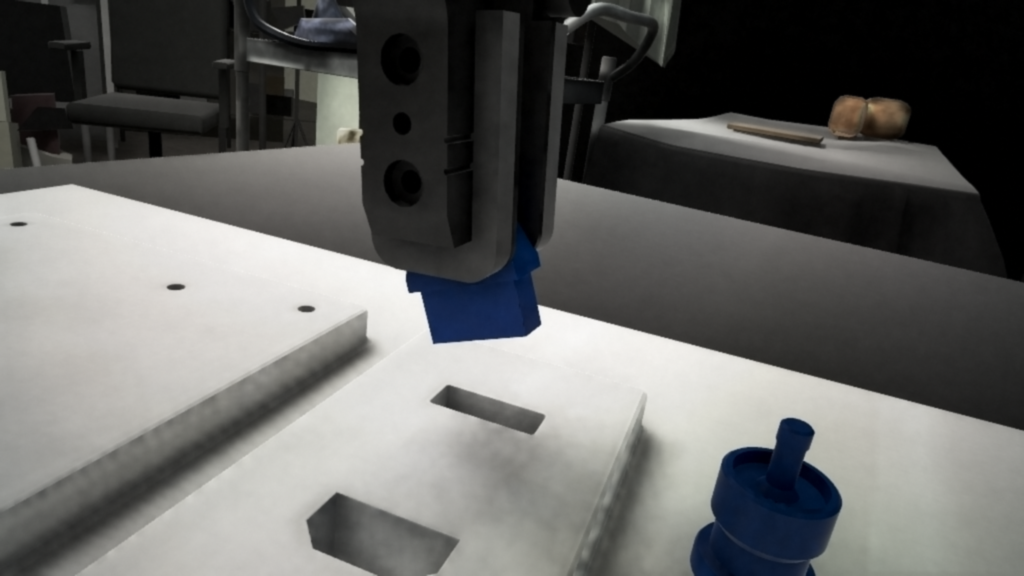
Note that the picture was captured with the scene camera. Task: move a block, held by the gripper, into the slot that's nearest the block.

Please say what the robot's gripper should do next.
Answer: Swing the block's back end 20 degrees to the right and 9 degrees toward the viewer, pivoting on its lower end. Turn it 5 degrees anticlockwise, as seen from its back end. Move the block 2.0 mm to the right. Then slide it straight in.
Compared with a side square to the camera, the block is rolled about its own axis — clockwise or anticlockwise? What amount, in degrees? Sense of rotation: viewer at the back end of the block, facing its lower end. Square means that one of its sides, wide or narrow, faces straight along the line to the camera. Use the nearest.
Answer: 31 degrees clockwise
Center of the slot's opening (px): x=488, y=408
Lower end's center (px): x=486, y=334
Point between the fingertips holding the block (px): x=466, y=213
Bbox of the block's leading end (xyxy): [432, 324, 541, 344]
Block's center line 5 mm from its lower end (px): x=480, y=306
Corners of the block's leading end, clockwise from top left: x=432, y=344, x=451, y=332, x=541, y=324, x=526, y=336
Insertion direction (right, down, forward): [-0.13, 0.93, 0.34]
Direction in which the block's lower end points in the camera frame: [0.21, 0.96, 0.18]
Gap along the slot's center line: 13.9 mm
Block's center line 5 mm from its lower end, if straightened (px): x=490, y=307
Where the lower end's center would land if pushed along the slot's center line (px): x=477, y=405
